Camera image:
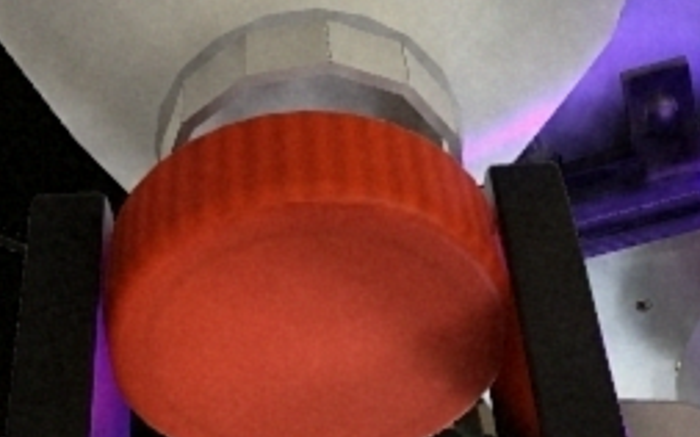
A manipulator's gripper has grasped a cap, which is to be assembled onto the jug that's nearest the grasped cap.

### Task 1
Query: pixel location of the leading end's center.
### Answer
x=304, y=257

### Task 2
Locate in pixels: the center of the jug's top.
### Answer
x=316, y=198

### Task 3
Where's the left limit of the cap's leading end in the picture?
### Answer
x=110, y=271

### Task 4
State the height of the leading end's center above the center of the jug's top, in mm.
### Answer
10 mm

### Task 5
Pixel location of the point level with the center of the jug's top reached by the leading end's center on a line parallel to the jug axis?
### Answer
x=301, y=199

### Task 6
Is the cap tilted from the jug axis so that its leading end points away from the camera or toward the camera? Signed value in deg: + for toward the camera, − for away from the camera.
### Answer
5

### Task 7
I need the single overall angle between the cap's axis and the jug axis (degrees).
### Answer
5°
